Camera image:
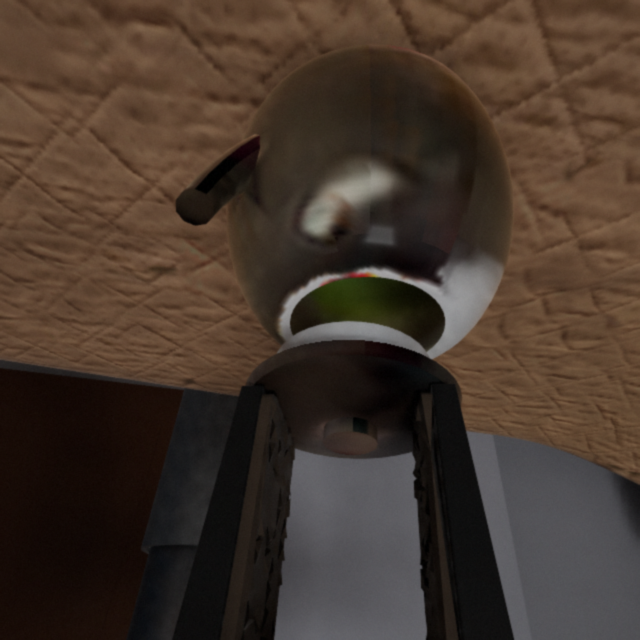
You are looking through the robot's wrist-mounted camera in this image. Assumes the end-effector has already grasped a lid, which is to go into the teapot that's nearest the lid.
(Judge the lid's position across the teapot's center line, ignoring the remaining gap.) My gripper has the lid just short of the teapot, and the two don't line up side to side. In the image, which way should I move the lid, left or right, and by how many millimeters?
Right, 3.5 mm
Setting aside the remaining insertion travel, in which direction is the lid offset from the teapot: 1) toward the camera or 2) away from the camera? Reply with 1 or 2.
1
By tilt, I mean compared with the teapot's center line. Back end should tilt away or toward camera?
away
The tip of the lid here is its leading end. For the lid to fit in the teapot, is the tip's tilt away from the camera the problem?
Yes
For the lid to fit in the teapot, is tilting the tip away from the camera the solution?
No
